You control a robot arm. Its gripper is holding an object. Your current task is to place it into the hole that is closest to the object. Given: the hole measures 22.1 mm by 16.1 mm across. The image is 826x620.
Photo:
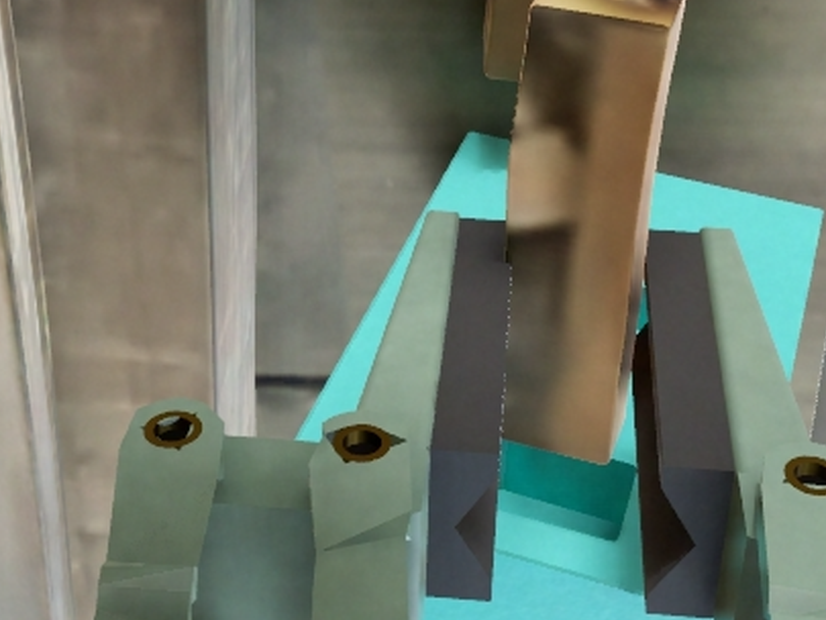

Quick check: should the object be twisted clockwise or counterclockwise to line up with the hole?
counterclockwise

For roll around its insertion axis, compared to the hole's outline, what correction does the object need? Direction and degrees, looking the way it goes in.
Counterclockwise 2°

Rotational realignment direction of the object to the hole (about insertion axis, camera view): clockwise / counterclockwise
counterclockwise

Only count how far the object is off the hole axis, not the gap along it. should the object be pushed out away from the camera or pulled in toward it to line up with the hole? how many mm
pushed out away from the camera, 2.7 mm

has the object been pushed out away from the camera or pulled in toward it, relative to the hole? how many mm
pulled in toward the camera, 2.7 mm

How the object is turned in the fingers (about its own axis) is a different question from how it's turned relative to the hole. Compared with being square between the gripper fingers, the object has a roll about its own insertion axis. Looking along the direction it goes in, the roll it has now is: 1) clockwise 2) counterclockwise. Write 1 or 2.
1

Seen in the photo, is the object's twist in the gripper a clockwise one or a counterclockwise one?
It's a clockwise twist.
